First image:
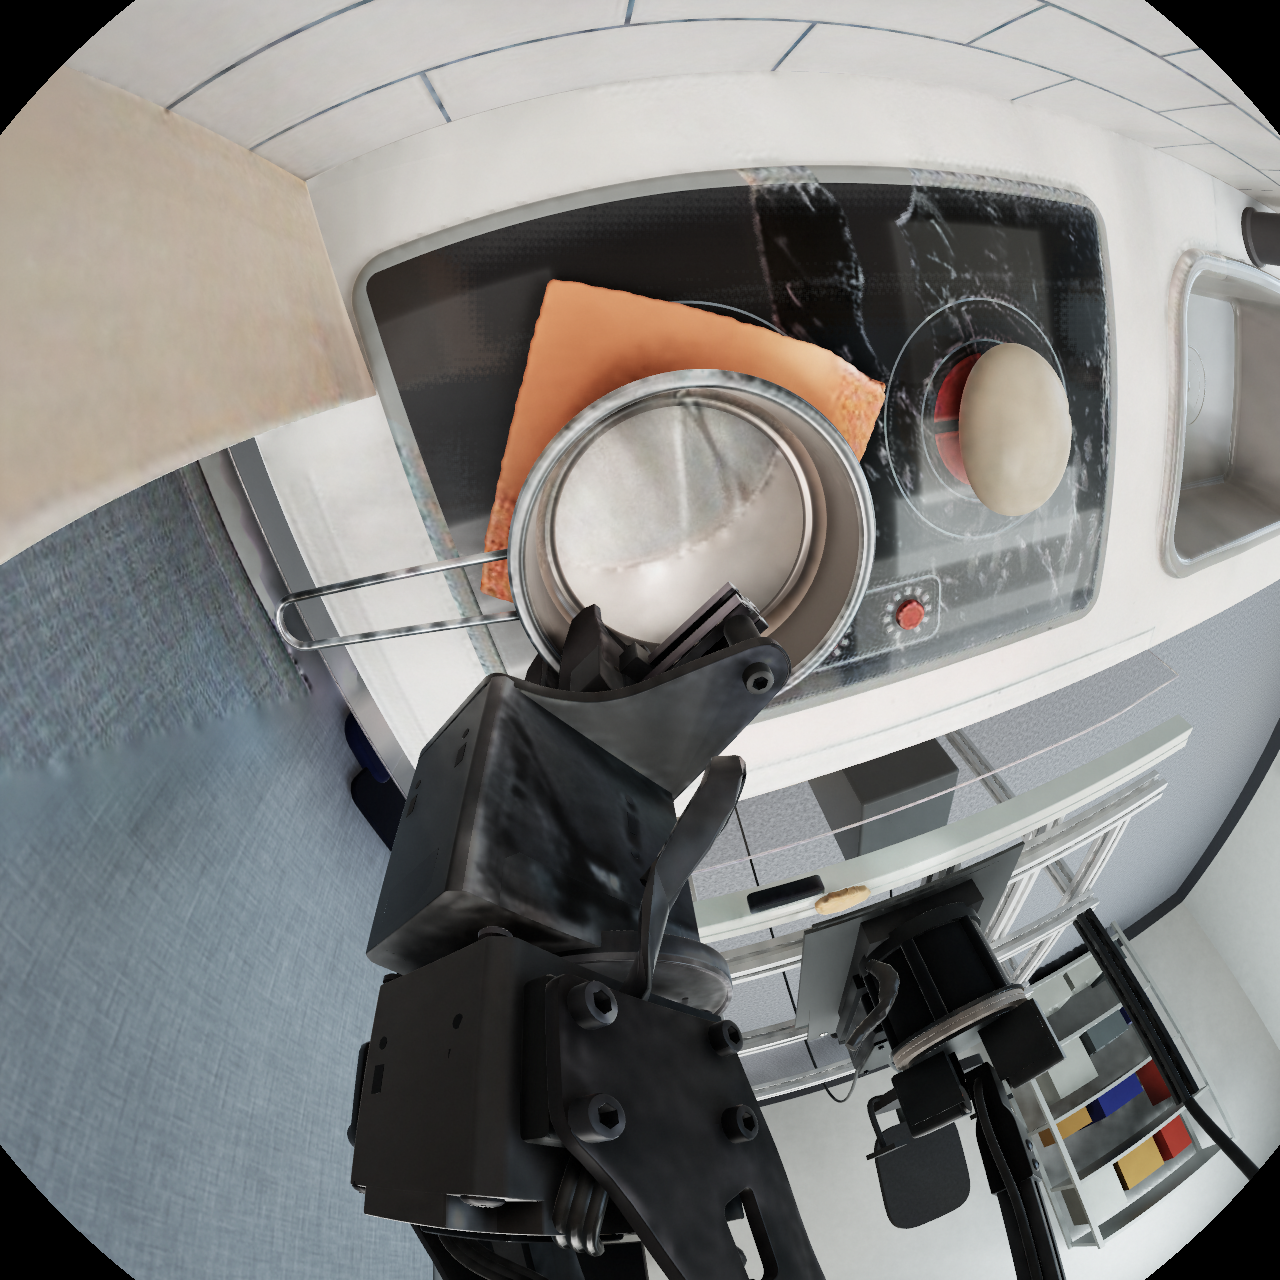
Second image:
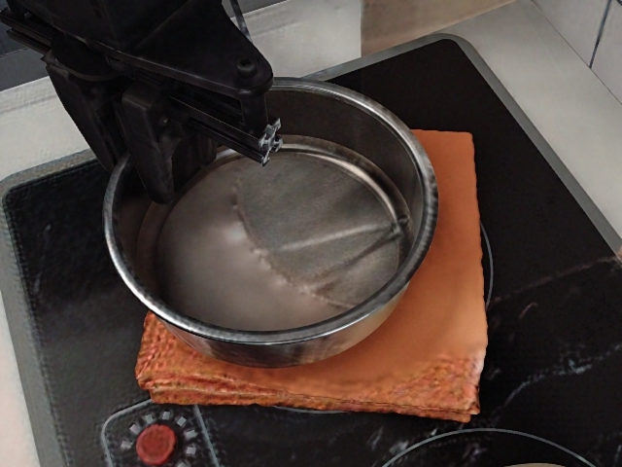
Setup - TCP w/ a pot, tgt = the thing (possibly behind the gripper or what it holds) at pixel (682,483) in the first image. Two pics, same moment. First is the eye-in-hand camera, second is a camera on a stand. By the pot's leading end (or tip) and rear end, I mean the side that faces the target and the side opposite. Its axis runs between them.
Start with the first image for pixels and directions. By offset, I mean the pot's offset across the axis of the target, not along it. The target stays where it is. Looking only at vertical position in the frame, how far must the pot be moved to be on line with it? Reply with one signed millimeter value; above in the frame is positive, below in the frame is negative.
+14.8 mm
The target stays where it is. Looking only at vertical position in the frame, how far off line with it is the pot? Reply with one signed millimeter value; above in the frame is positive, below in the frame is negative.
-14.8 mm
